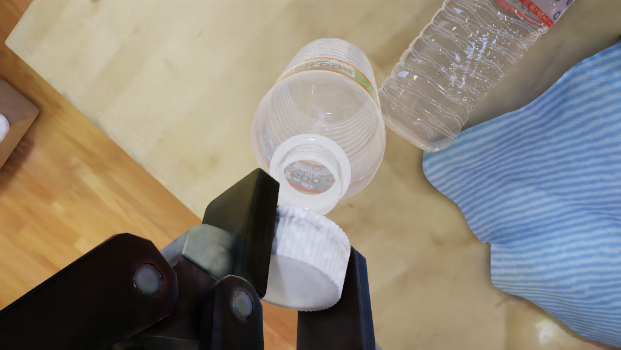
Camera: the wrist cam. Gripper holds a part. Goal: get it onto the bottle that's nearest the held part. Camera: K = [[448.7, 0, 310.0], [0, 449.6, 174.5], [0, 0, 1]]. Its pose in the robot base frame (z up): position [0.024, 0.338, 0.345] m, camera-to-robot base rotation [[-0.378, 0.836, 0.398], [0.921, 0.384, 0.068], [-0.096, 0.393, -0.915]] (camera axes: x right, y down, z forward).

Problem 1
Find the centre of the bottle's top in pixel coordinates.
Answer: [306, 188]
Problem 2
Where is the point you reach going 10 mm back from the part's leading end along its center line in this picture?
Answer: [288, 269]
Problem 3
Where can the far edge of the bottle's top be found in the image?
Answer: [299, 217]
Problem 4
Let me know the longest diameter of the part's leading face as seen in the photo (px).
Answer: 109 px
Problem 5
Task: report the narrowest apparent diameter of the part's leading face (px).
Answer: 59 px
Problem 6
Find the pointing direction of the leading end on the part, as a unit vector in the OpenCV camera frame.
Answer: [0.21, -0.73, 0.65]
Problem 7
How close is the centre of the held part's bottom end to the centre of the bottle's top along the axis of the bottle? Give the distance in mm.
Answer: 39.8 mm
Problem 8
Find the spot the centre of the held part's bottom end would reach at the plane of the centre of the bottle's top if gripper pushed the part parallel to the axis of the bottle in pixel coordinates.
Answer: [310, 180]
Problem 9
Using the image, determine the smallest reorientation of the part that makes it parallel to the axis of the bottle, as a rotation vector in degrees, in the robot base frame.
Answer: [3, -26, 0]
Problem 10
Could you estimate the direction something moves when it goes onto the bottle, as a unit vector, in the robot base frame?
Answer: [0.00, 0.00, -1.00]
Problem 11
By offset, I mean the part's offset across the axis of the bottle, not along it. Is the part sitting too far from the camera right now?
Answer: No
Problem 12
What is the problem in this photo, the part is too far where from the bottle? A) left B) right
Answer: B
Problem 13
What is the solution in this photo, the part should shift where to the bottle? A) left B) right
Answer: A
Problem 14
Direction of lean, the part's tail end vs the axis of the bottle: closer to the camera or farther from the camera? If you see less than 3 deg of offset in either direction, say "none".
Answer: Farther
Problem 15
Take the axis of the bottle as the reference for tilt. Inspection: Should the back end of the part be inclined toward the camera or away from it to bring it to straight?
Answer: The back end should be inclined 26° toward the camera.
